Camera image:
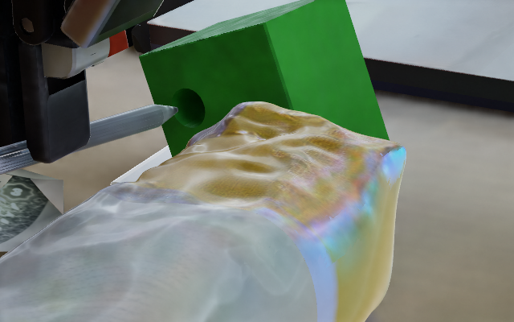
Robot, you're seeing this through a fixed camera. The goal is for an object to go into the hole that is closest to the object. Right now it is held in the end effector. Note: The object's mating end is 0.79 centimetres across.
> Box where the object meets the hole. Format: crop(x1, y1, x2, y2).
crop(120, 50, 250, 180)
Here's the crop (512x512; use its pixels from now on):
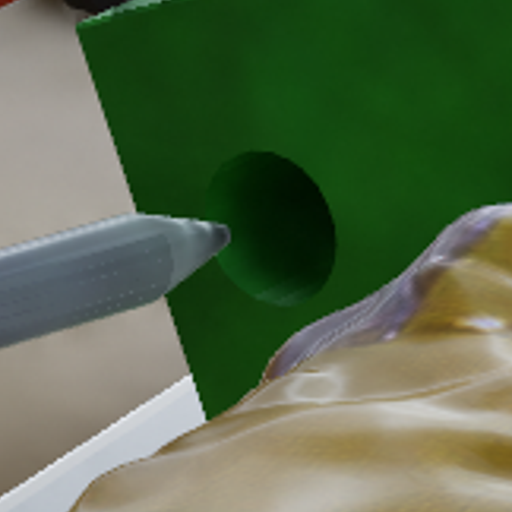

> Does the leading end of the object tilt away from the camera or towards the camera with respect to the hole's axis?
Away

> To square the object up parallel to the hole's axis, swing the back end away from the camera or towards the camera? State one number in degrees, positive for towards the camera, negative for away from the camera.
-3.7

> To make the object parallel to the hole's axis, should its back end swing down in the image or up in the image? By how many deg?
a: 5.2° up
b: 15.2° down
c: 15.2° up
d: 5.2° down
d

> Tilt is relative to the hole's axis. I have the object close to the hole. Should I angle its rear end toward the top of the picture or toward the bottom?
Bottom

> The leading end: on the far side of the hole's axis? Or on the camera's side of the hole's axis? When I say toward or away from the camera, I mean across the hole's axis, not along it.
Camera's side
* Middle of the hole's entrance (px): (269, 228)
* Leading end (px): (220, 235)
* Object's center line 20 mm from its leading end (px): (75, 278)
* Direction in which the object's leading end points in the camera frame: [0.55, -0.20, 0.81]
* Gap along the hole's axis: 7.3 mm
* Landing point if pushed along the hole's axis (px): (272, 210)
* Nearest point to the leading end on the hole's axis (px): (218, 252)
